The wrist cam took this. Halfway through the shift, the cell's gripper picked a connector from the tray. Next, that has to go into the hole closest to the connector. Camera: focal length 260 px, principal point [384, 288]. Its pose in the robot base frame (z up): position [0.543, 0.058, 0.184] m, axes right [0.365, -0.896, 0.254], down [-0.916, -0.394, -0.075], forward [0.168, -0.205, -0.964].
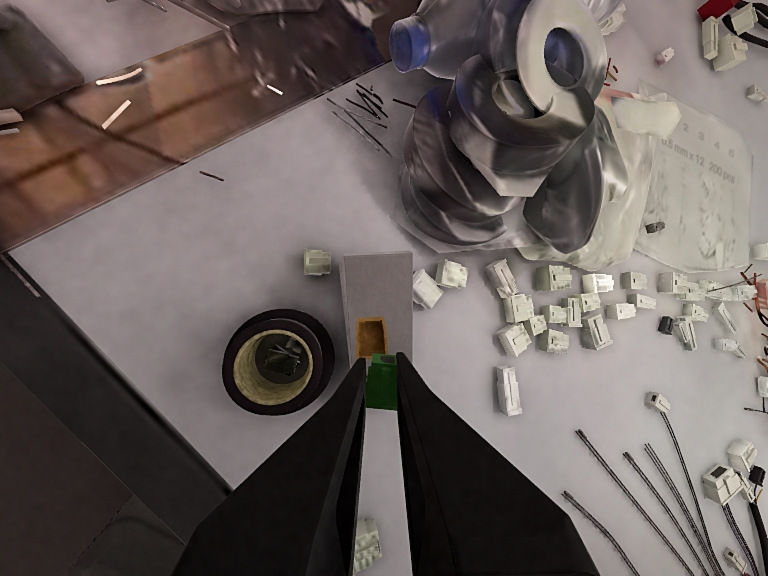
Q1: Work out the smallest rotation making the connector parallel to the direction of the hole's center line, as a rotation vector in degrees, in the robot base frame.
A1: [4, 3, 2]
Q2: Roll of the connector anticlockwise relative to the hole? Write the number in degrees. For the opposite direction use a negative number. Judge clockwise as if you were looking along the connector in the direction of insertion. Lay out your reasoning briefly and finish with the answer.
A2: Across its leading end, its midline runs from [367, 372] to [399, 376]
Matched to the hole, that would run from [367, 375] to [399, 374]
So it's rolled about 9° clockwise
Final answer: -9
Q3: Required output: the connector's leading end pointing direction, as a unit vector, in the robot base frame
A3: [0.41, -0.07, -0.91]
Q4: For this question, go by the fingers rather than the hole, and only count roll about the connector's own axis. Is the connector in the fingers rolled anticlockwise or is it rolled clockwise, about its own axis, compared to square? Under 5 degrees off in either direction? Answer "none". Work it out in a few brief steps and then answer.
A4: Across its leading end, its midline runs from [367, 372] to [399, 376]
Square in the fingers, that would run from [367, 374] to [399, 374]
So it's rolled about 8° clockwise
Final answer: Clockwise
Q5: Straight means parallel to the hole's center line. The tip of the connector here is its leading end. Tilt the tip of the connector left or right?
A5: Left
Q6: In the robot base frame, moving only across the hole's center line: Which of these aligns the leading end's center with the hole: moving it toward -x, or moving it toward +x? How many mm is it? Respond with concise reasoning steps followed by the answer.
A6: Move to the right ≈ -3.2 mm, along [0.51, -0.84, 0.20]
Move away from the viewer ≈ -0.3 mm, along [-0.78, -0.55, -0.30]
x: -3.2 × 0.51 + -0.3 × -0.78 = -1.4 mm
Final answer: -x, 1.4 mm
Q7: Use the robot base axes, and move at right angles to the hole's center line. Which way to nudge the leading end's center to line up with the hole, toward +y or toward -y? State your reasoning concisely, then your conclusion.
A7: Move to the right ≈ -3.2 mm, along [0.51, -0.84, 0.20]
Move away from the viewer ≈ -0.3 mm, along [-0.78, -0.55, -0.30]
y: -3.2 × -0.84 + -0.3 × -0.55 = 2.9 mm
Final answer: +y
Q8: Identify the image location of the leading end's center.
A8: [383, 374]
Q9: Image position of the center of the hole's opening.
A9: [371, 338]
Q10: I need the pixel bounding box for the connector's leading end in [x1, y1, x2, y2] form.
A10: [365, 351, 402, 395]
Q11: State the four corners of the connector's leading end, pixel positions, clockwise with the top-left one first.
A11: [370, 351], [402, 355], [395, 395], [365, 392]
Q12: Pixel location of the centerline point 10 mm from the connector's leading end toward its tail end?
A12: [383, 389]
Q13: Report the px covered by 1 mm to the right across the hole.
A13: 1.7
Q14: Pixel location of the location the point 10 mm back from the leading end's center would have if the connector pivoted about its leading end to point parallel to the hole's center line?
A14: [385, 388]
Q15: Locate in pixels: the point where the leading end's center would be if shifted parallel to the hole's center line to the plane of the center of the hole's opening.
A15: [377, 338]
